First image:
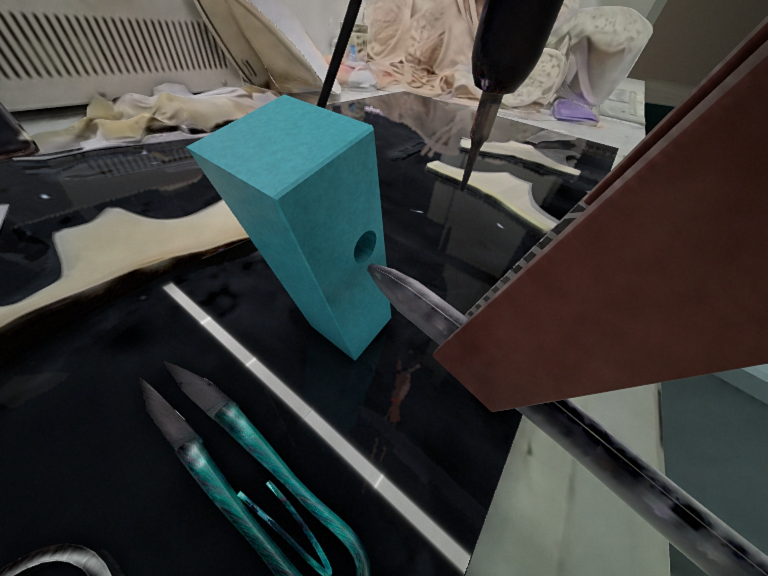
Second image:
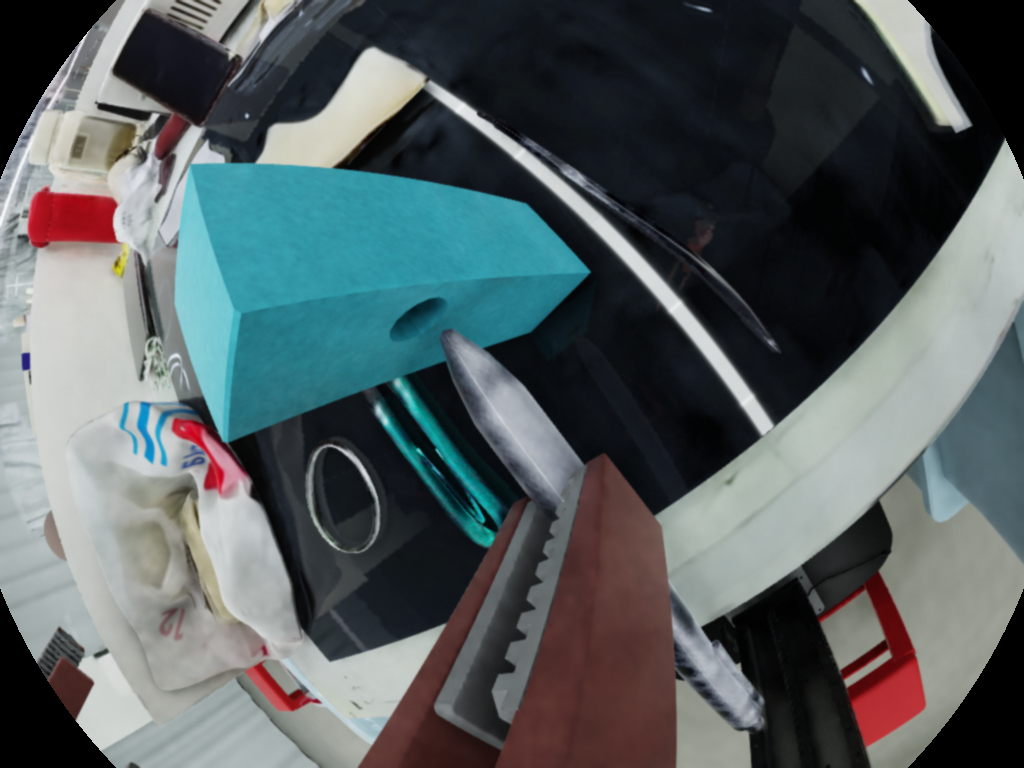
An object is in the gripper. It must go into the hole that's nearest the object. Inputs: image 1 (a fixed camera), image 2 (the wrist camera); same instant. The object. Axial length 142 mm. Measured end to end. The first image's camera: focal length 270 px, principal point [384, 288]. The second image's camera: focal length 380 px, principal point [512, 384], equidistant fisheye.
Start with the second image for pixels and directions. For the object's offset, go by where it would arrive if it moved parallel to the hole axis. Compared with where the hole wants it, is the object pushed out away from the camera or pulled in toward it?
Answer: Pushed out
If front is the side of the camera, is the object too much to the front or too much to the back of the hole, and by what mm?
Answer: Too much to the back, 5.6 mm.
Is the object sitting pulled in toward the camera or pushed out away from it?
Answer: Pushed out away from the camera, 5.6 mm.
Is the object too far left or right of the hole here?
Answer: right
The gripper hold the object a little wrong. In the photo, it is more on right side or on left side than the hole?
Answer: Right side
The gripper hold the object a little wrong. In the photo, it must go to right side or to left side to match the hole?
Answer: Left side
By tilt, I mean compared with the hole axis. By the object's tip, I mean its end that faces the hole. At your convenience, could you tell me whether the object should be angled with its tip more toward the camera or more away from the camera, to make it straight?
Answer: Away
